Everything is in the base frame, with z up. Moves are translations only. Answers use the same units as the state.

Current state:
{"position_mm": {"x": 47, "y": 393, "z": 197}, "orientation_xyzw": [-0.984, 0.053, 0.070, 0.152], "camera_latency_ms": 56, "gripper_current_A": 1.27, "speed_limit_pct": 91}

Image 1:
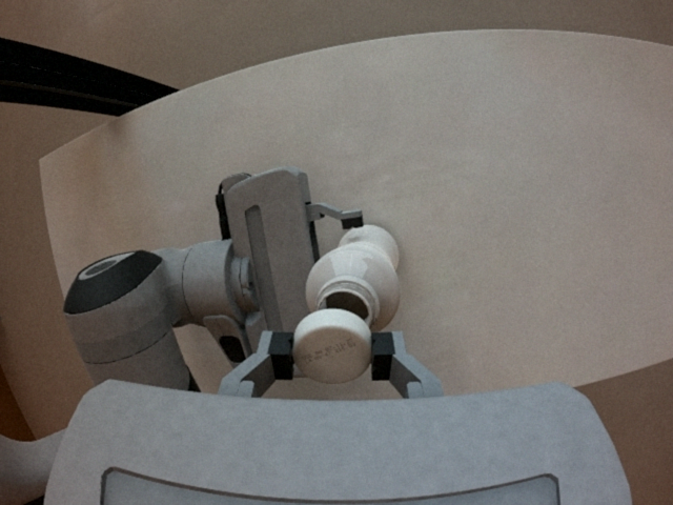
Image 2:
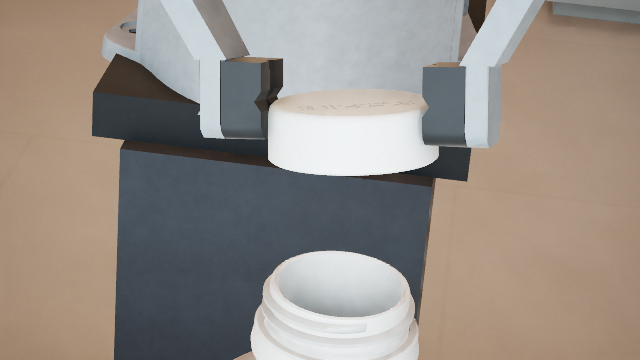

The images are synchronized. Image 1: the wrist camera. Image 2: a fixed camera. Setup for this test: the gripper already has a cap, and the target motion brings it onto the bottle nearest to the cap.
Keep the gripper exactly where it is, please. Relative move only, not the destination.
{"x": 0, "y": 0, "z": 0}

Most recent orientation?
[-0.984, 0.053, 0.070, 0.152]
